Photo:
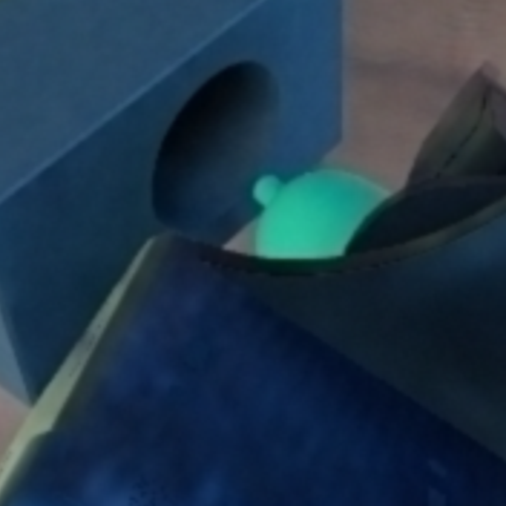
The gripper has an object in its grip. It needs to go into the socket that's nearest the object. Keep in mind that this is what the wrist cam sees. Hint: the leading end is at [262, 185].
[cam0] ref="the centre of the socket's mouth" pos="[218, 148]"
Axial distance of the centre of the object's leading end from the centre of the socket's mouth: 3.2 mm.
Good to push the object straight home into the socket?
Not yet. Tilt the object's tail end 8 deg toward the top of the picture and 9 deg away from the viewer, pivoting on its leading end. Shift the object 0.0012 m toward the top of the picture and 0.0113 m toward the viewer. Then guide it straight in.
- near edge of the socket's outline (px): [173, 121]
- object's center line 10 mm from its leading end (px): [303, 221]
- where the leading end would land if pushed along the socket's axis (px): [246, 175]
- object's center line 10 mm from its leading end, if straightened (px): [313, 216]
